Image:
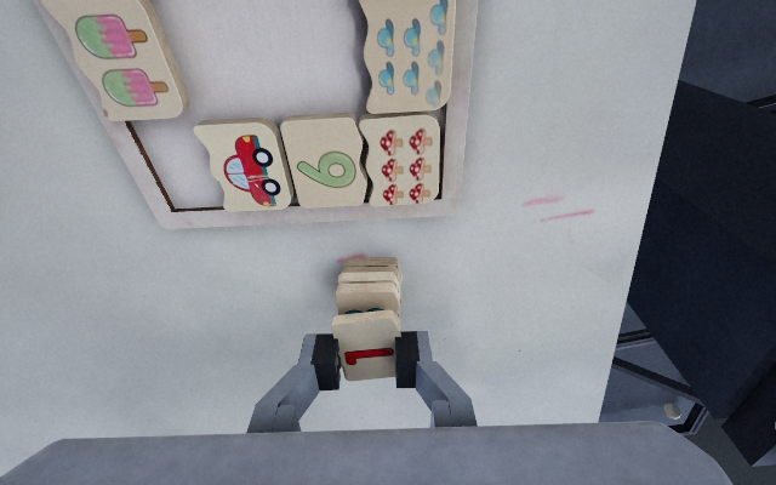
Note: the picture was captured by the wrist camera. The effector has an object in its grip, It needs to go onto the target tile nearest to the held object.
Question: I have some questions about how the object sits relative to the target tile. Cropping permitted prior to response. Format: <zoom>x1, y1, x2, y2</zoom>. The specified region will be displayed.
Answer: <zoom>310, 250, 440, 380</zoom>
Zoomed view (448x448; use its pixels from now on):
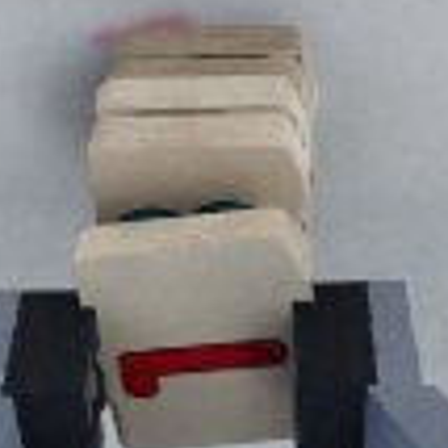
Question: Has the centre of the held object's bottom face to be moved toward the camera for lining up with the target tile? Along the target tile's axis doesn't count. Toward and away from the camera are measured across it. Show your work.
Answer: Leading end at [209, 318], target tile at [204, 240]
Gap along the axis ≈ 9.8 mm
Pushed straight on, it lands at [211, 257]
Its miss has a component of 17.0 px away from the camera
Scale that way ≈ 4.78 px/mm
Offset = 17.0 / 4.78 = 3.6 mm
=> Yes
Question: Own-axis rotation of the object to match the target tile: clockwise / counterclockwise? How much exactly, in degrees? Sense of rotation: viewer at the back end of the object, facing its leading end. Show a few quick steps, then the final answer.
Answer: Across its leading end, its midline runs from [101, 329] to [317, 307]
Matched to the target tile, that would run from [100, 322] to [317, 314]
So it's rolled about 6° counterclockwise
=> Clockwise, 6°
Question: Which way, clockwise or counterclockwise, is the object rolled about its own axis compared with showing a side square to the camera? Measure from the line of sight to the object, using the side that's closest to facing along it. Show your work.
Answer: Across its leading end, its midline runs from [101, 329] to [317, 307]
Square to the camera, that would run from [99, 316] to [317, 320]
So it's rolled about 10° counterclockwise
=> Counterclockwise
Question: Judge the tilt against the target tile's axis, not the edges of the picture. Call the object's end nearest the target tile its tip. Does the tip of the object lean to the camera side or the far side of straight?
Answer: It leans to the far side, by 8°.
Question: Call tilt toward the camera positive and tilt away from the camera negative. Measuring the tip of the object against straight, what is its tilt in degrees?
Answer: -8°
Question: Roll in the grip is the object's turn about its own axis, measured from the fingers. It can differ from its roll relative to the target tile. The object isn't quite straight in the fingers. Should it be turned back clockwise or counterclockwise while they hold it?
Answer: It should be turned back clockwise, 6 degrees.
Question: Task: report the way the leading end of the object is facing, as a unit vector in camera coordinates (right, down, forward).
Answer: [-0.02, -0.50, 0.86]
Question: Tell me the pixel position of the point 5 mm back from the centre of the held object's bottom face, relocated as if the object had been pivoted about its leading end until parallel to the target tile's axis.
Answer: [207, 351]
